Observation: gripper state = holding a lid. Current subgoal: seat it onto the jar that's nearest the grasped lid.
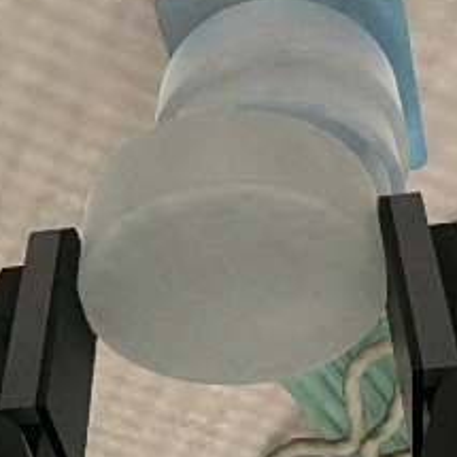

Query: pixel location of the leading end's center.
(232, 217)
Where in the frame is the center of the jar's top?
(281, 210)
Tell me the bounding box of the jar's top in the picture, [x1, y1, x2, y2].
[156, 100, 406, 308]
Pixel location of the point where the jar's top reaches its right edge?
(407, 212)
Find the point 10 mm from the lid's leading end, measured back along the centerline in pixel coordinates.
(233, 260)
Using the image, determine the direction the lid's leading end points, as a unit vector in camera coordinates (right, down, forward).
[-0.03, -0.72, 0.70]
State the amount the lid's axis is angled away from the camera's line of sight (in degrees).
46
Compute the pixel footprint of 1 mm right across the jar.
5.5
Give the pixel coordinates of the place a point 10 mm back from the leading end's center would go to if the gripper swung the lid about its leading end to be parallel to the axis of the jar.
(230, 250)
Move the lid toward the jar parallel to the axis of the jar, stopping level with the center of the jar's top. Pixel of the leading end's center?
(233, 195)
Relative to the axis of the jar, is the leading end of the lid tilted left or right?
left
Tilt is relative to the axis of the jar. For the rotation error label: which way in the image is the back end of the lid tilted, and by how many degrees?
Right, 2°
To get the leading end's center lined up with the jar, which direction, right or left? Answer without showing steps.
right
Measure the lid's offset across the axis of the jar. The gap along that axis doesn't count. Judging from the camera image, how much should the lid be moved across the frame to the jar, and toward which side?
8.6 mm toward the right
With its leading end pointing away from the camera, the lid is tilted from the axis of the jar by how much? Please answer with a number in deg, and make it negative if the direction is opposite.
-13
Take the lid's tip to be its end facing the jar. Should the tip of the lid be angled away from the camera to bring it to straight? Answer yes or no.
yes
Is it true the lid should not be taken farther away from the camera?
No
